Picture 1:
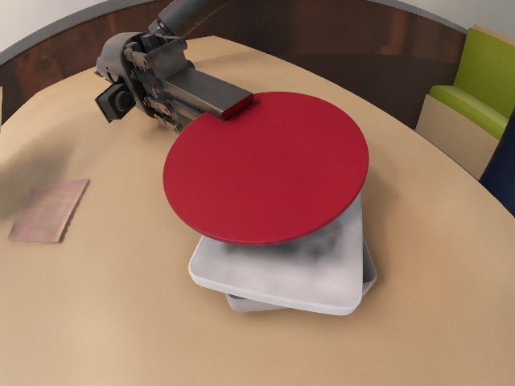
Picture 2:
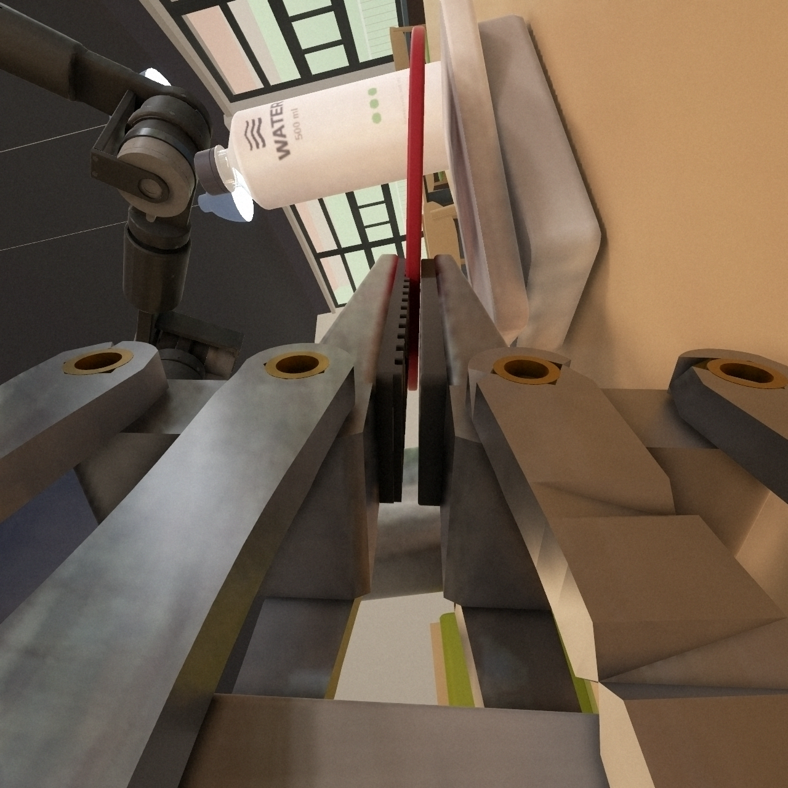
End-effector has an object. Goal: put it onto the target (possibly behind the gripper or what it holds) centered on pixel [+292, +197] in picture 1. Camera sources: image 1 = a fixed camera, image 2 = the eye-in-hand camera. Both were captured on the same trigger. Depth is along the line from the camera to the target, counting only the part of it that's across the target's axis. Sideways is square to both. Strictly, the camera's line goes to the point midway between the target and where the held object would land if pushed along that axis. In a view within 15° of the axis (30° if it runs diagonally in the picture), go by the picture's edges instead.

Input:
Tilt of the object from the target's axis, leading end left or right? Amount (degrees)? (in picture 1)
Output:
6° right
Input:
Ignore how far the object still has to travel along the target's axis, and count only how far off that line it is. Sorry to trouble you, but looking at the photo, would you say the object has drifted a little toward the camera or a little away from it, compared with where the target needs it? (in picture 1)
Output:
away
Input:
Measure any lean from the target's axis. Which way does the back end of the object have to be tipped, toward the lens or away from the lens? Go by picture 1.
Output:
Away from the lens
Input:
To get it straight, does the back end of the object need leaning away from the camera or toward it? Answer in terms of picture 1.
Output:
Away from the camera
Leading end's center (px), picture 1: (262, 149)
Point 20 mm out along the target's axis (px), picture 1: (296, 160)
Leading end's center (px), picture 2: (420, 231)
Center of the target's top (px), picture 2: (464, 207)
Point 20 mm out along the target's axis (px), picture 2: (403, 220)
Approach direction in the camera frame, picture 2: [0.98, -0.16, -0.12]
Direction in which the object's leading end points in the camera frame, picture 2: [1.00, 0.02, -0.05]
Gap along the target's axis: 1.51 cm
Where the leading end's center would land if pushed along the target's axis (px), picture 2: (472, 220)
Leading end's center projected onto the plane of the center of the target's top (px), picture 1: (262, 175)
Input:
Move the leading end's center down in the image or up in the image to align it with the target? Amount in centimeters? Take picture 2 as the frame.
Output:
0.42 cm up
